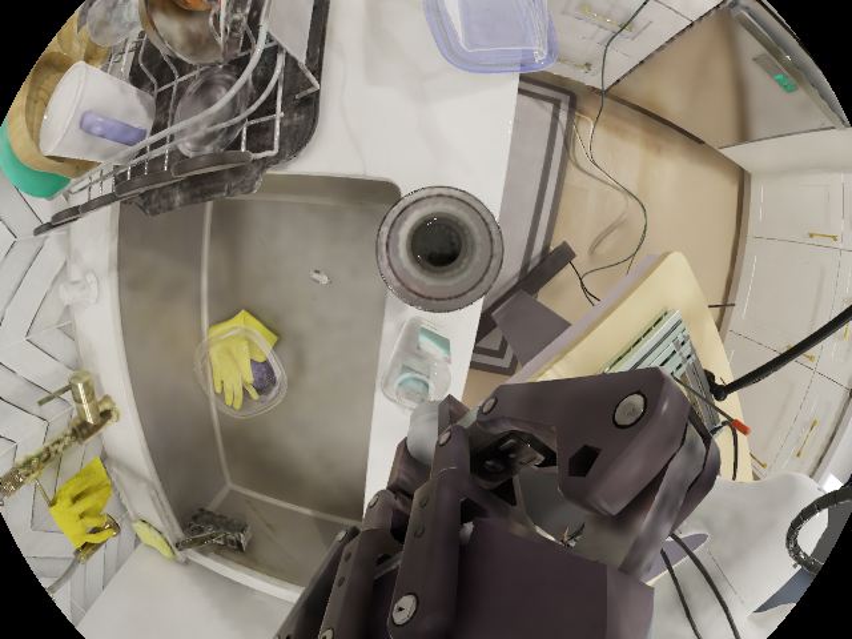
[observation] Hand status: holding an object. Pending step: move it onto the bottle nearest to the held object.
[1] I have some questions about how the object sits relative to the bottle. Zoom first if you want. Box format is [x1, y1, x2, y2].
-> [350, 330, 500, 480]
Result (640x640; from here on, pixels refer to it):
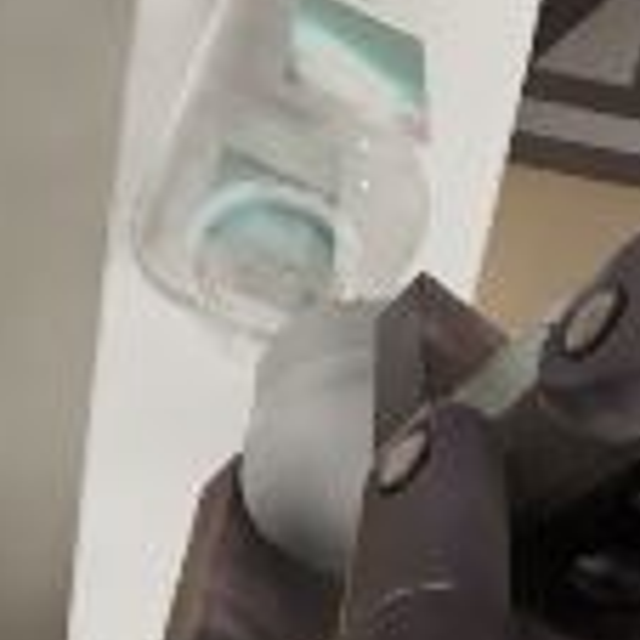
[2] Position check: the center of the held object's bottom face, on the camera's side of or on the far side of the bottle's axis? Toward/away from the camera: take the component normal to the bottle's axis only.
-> camera's side
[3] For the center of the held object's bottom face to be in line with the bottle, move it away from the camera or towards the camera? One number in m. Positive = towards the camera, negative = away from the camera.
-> -0.006
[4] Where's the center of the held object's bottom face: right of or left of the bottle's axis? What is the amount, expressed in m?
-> right, 0.012 m
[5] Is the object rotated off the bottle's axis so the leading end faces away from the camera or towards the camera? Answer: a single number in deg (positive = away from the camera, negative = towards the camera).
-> 4
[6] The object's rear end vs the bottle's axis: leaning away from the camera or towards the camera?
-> towards
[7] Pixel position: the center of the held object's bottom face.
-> (360, 391)
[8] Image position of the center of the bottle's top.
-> (263, 312)
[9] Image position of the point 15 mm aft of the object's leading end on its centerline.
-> (361, 463)
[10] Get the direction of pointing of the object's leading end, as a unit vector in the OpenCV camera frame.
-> [0.02, -0.18, 0.98]
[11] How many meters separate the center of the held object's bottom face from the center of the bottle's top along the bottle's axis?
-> 0.025 m
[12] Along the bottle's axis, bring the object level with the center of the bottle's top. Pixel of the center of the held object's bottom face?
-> (364, 283)
